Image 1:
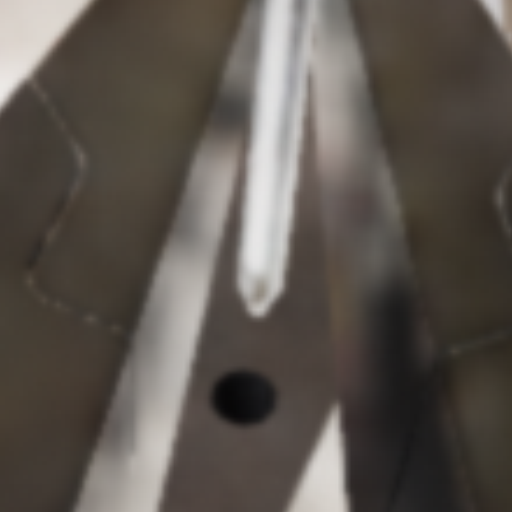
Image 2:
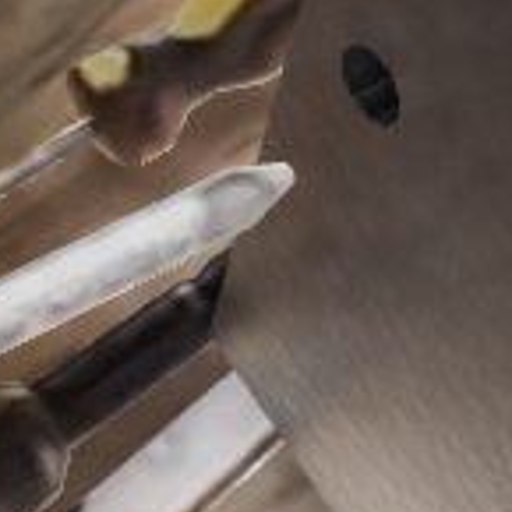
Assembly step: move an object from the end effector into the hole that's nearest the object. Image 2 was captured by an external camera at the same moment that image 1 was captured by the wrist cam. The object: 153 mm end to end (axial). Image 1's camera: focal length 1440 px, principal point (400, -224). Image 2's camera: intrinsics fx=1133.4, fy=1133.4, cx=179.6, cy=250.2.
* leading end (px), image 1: (256, 308)
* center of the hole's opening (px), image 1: (244, 397)
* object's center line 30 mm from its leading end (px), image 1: (286, 89)
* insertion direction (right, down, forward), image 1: [-0.13, 0.87, 0.47]
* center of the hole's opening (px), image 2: (369, 85)
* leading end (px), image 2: (288, 173)
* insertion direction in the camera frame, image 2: [0.83, -0.47, 0.29]
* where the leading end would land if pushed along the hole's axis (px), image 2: (366, 130)
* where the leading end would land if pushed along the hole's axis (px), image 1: (250, 358)

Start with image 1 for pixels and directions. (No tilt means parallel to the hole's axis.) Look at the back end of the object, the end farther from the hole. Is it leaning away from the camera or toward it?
Toward it

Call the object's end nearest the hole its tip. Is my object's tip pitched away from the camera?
Yes.

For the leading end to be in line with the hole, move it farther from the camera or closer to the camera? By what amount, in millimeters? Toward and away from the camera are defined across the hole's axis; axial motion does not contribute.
closer, 4.6 mm

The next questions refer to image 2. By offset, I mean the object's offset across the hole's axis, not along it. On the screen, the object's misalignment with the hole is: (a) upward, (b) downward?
(b) downward
